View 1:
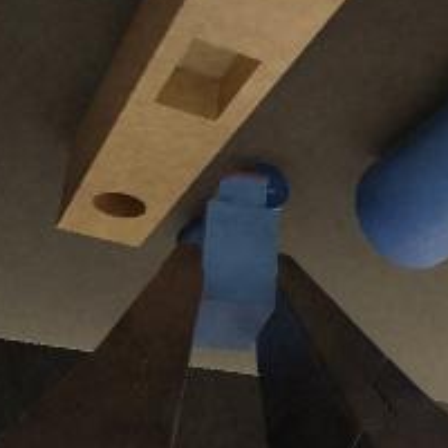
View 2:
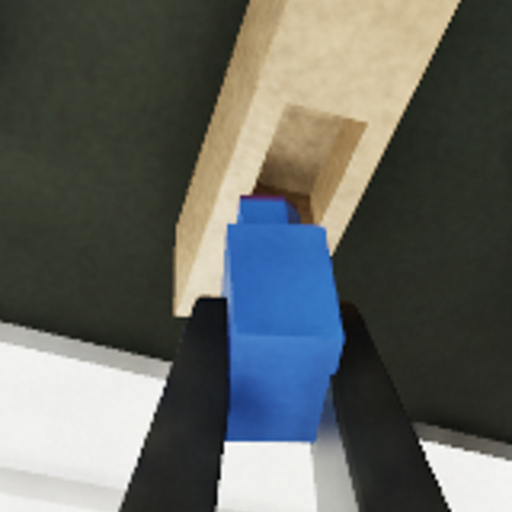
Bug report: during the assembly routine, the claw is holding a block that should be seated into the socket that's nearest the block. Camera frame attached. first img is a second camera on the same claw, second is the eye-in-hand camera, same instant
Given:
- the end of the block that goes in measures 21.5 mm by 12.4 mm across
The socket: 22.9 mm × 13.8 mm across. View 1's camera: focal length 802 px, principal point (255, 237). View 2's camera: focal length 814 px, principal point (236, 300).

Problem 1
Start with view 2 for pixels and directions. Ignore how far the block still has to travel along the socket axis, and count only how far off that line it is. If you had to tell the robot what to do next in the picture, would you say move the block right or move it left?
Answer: I'd say move it right.
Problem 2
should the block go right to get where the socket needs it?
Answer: yes
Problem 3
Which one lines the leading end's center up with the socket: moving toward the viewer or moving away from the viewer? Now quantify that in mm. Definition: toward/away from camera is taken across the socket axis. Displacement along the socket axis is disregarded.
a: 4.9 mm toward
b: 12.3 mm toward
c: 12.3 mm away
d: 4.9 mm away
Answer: d
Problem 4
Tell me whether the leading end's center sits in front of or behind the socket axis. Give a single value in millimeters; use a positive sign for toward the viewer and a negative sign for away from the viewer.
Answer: +4.9
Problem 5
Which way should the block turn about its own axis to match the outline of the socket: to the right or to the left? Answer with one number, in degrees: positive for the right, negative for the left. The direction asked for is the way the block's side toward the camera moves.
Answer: +13
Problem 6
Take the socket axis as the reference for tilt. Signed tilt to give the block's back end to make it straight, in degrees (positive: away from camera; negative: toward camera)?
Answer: -3°
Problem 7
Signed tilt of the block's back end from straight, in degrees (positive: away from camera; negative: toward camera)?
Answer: +3°
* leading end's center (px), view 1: (236, 195)
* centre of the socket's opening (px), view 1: (205, 82)
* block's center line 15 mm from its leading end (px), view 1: (231, 266)
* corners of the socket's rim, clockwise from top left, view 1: (193, 37), (262, 61), (215, 121), (153, 102)
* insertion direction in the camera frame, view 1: [0.06, -0.90, 0.43]
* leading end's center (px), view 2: (263, 241)
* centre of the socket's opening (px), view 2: (302, 171)
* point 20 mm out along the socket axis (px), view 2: (316, 250)
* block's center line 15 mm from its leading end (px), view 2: (270, 320)
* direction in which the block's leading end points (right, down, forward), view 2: [-0.04, -0.73, 0.68]
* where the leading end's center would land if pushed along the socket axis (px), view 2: (253, 154)
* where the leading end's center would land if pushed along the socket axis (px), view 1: (244, 98)
